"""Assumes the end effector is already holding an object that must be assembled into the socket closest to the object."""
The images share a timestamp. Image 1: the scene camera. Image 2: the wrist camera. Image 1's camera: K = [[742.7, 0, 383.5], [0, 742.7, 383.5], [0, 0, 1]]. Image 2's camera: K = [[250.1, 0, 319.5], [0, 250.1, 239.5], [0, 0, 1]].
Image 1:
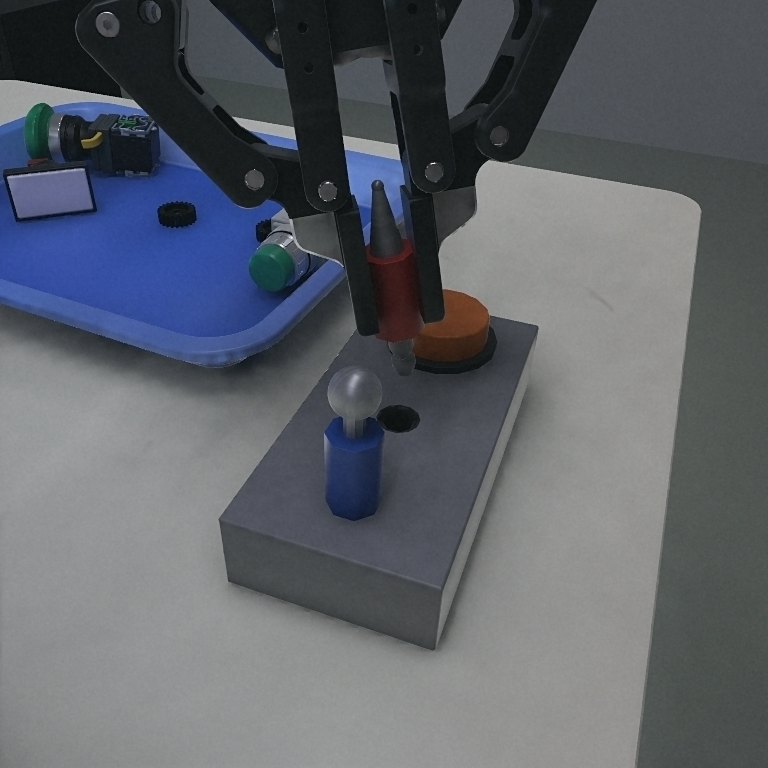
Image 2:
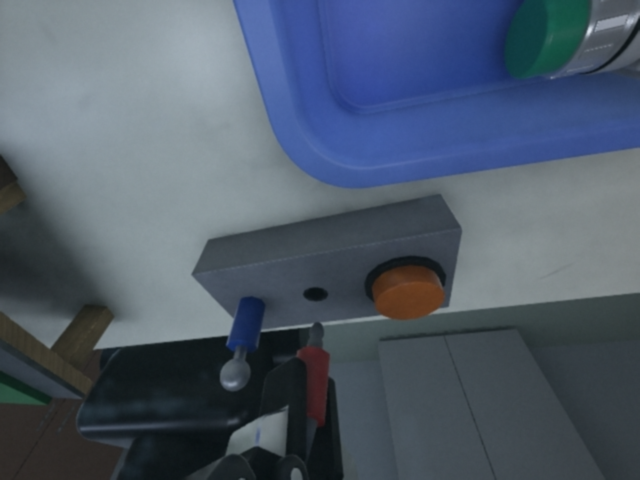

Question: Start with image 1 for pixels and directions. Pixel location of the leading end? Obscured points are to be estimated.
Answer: (405, 372)

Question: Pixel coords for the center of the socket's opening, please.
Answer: (398, 418)

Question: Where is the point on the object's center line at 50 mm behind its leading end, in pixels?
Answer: (385, 237)

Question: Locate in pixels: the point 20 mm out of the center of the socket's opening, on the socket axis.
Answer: (401, 372)

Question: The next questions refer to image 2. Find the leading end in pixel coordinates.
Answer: (317, 324)

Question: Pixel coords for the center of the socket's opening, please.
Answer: (315, 294)

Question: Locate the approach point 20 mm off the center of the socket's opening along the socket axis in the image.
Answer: (314, 325)

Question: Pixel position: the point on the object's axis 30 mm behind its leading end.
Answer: (310, 380)

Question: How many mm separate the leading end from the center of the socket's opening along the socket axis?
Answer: 19 mm

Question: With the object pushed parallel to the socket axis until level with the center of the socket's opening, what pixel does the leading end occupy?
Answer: (318, 295)

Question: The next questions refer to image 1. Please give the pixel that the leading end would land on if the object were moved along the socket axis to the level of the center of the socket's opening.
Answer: (402, 416)

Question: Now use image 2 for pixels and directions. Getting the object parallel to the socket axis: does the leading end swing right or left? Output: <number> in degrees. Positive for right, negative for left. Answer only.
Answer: -6

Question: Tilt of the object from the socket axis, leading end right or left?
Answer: Right

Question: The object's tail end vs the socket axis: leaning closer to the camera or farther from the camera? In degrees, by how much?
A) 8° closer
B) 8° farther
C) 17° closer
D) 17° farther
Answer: A

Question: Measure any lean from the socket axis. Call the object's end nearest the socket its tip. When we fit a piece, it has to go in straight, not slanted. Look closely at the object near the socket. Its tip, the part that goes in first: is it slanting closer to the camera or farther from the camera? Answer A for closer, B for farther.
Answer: B

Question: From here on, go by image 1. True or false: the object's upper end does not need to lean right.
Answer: false
